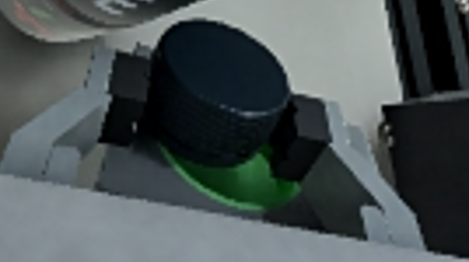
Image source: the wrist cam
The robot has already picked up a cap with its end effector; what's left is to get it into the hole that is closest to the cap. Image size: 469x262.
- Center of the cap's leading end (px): [201, 111]
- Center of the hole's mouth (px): [229, 141]
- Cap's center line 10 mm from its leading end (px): [214, 85]
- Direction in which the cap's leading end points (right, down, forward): [-0.39, 0.79, 0.47]
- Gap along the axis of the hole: 4 mm
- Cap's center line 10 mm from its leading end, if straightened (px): [215, 84]
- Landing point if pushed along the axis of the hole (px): [195, 122]
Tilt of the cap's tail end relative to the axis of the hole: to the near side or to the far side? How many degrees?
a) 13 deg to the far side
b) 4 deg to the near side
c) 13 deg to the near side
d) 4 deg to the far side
b
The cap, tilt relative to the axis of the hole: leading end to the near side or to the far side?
Far side
